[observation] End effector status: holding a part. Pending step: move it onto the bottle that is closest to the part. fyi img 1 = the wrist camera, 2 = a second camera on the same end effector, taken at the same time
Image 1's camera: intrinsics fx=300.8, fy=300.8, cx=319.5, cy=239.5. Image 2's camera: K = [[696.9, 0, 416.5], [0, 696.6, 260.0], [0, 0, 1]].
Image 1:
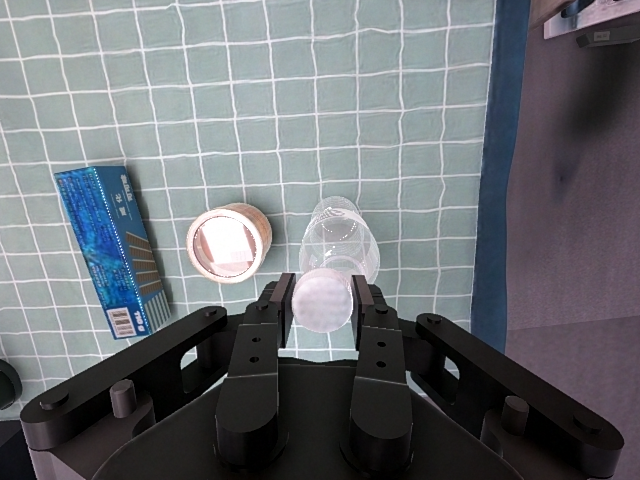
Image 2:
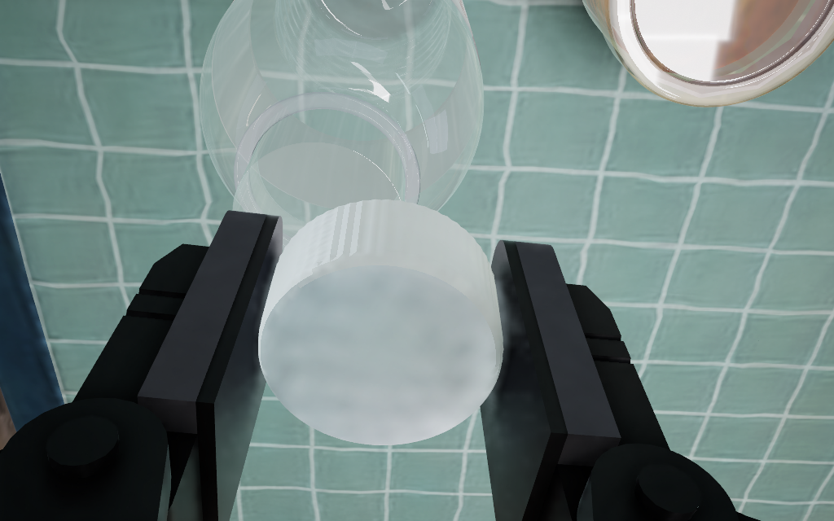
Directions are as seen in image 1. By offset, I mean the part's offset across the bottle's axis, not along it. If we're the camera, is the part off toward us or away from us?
toward us
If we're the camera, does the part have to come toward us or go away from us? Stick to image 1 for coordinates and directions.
away from us
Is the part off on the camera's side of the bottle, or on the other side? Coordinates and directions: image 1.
the camera's side
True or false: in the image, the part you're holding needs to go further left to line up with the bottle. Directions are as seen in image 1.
False
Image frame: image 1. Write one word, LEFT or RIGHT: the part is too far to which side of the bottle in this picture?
LEFT
